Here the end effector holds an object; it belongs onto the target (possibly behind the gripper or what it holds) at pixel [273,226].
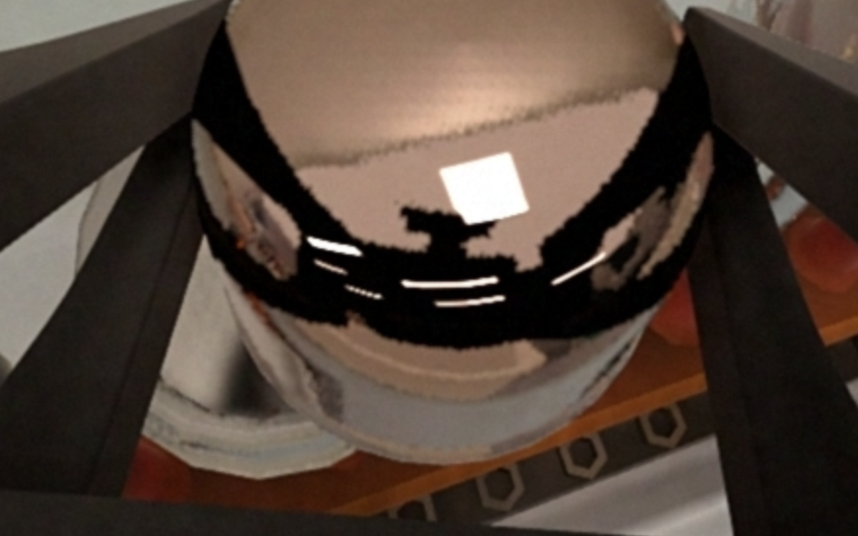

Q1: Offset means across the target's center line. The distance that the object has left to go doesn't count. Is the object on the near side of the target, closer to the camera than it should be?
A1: Yes
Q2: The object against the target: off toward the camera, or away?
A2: toward the camera
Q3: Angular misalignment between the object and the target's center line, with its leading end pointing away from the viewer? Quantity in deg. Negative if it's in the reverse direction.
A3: -1
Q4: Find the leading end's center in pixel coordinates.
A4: (442, 218)
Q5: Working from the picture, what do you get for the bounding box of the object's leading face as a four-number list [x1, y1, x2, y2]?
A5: [221, 36, 655, 463]
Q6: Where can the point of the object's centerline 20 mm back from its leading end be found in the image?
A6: (450, 152)
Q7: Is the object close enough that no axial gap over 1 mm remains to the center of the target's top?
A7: no
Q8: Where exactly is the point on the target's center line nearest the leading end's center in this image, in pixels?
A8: (269, 214)
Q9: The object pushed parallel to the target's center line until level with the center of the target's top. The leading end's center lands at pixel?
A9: (441, 230)
